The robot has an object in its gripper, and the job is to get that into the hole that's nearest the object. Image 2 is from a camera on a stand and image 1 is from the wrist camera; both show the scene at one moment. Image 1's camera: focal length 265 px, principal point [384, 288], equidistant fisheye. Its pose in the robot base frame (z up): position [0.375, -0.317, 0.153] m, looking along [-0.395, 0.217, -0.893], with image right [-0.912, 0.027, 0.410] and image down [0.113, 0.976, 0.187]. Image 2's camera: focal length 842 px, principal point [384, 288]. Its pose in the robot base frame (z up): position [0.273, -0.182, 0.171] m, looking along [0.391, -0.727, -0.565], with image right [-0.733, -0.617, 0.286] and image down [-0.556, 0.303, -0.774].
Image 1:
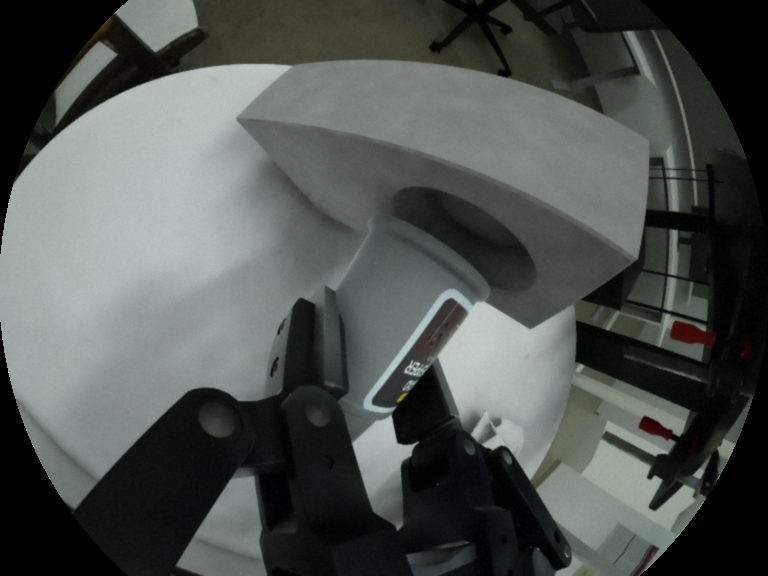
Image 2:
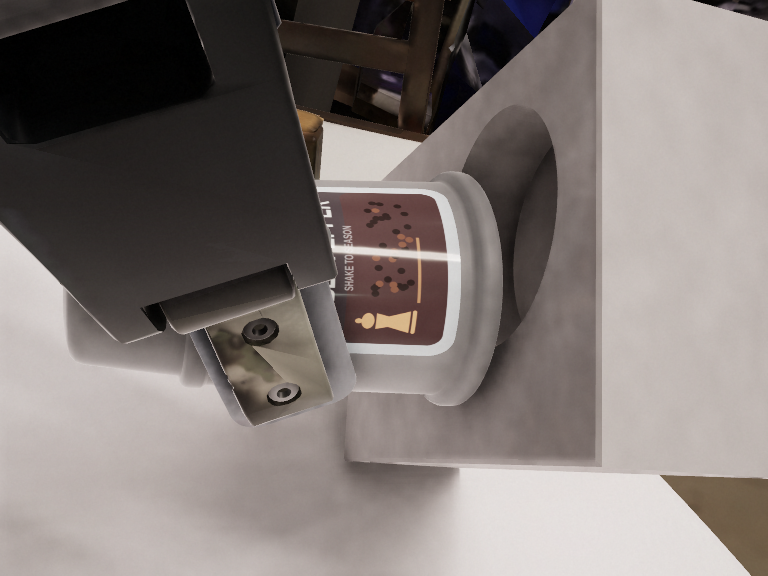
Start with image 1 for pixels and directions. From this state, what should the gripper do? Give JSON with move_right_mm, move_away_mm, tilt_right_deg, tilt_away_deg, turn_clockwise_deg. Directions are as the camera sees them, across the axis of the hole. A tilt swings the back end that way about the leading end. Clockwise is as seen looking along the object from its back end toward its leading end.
{"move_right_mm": 5.9, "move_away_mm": -12.7, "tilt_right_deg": 1, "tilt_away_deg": -6, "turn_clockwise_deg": 0}
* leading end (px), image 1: [431, 254]
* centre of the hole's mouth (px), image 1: [461, 245]
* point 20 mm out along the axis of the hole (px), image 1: [422, 305]
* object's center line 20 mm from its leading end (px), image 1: [396, 305]
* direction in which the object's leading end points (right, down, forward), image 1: [0.57, -0.82, -0.02]
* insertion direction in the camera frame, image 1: [0.56, -0.82, 0.09]
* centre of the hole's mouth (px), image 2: [494, 227]
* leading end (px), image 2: [456, 288]
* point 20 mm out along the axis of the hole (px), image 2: [393, 211]
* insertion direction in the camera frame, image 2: [0.94, 0.12, 0.31]
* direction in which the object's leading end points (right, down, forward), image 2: [0.96, 0.03, 0.29]
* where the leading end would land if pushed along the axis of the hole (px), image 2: [471, 290]
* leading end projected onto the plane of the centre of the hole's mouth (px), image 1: [436, 246]

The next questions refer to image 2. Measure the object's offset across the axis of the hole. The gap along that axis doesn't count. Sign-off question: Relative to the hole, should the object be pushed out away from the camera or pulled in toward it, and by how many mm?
In toward the camera, 6.0 mm

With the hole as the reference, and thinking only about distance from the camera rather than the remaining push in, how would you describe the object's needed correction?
Closer to the camera
